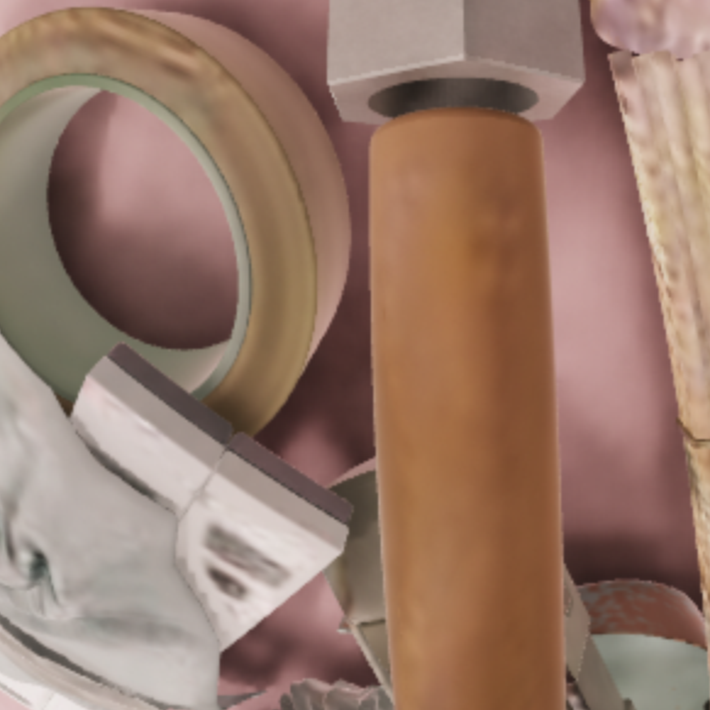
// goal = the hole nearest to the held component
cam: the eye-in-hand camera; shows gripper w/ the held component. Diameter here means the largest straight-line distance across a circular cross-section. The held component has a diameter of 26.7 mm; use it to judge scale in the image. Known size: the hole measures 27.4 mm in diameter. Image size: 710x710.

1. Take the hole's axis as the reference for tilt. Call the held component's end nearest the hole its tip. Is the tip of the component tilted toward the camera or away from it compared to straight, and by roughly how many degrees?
Away from the camera, 6°
